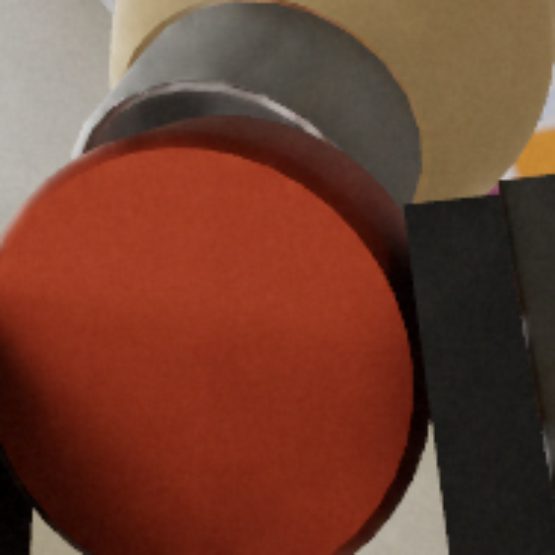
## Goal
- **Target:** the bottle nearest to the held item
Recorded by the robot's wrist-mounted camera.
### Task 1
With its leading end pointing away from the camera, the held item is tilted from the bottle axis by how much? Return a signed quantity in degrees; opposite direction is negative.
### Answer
+26
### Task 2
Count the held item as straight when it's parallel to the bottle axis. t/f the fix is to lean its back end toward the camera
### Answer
false
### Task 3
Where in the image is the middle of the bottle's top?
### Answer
(220, 222)
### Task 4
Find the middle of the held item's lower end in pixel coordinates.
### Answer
(230, 315)
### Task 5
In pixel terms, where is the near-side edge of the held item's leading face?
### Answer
(331, 144)
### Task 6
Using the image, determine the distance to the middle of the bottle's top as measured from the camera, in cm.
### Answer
13.6 cm
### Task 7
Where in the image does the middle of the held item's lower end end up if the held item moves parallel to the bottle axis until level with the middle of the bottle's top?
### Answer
(262, 251)
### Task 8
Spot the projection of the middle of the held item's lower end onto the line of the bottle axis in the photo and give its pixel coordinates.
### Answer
(185, 284)
